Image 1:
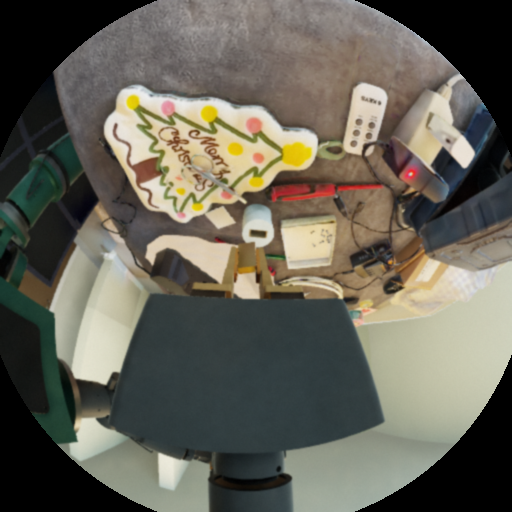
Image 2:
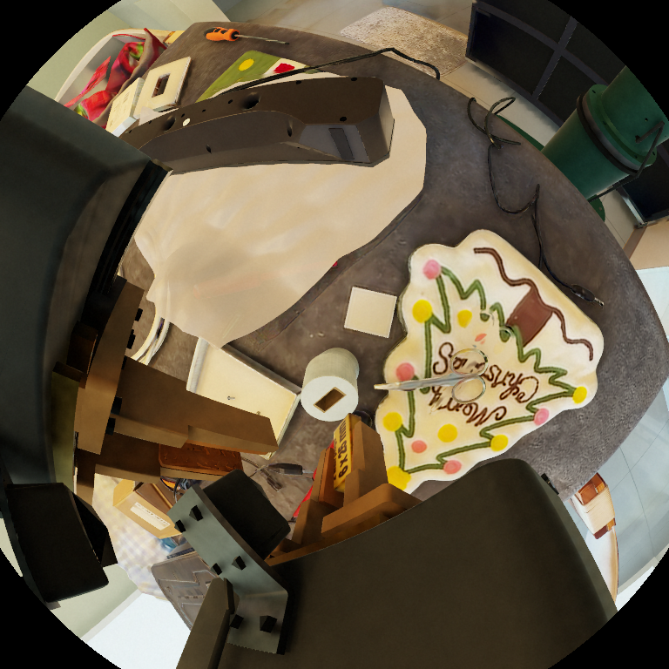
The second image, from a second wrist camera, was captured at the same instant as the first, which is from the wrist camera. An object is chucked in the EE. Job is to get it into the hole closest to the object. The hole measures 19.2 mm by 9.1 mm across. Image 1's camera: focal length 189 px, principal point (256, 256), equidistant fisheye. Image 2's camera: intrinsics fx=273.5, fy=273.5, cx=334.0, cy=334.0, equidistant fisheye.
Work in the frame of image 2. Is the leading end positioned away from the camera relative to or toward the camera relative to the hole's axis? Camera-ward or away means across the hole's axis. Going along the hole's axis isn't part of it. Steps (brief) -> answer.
Image 2: leading end at (346, 423), hole at (329, 400)
Image 1: leading end at (247, 245), hole at (258, 233)
Let g be the gap along the axis, d the offset away from image 2's camera, and s the offset to the right in image 2
s ≈ 10.8 mm
In image 2 it looks 12.7 mm out along the axis: 0.61 g + 0.79 d - 0.04 s = 12.7
In image 1 it looks 11.1 mm out along the axis: 0.47 g - 0.45 d - 0.76 s = 11.1
Solving: g = 32.8 mm, d = -8.7 mm
So: Toward
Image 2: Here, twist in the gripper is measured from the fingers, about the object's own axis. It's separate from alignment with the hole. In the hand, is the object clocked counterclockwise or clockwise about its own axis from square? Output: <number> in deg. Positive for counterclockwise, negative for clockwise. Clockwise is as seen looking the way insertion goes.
11
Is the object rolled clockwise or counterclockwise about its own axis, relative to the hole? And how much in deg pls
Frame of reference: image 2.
Counterclockwise, 14 degrees
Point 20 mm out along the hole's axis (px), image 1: (259, 242)
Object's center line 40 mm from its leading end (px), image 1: (247, 269)
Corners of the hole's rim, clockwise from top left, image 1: (250, 229), (266, 231), (265, 237), (249, 236)
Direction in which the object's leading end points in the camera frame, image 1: [-0.05, -0.57, 0.82]
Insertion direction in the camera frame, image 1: [-0.04, -0.57, 0.82]
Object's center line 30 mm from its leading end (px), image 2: (347, 465)
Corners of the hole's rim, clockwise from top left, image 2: (314, 404), (334, 387), (344, 395), (324, 411)
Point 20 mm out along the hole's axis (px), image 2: (328, 419)
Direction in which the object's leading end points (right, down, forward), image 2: [0.02, -0.40, 0.91]
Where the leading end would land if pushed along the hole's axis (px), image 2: (345, 390)
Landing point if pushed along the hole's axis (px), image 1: (247, 231)
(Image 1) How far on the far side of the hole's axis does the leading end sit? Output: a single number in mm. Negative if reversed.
-4.2
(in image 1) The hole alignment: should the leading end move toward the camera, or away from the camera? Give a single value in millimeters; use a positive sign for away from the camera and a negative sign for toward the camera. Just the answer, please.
4.2
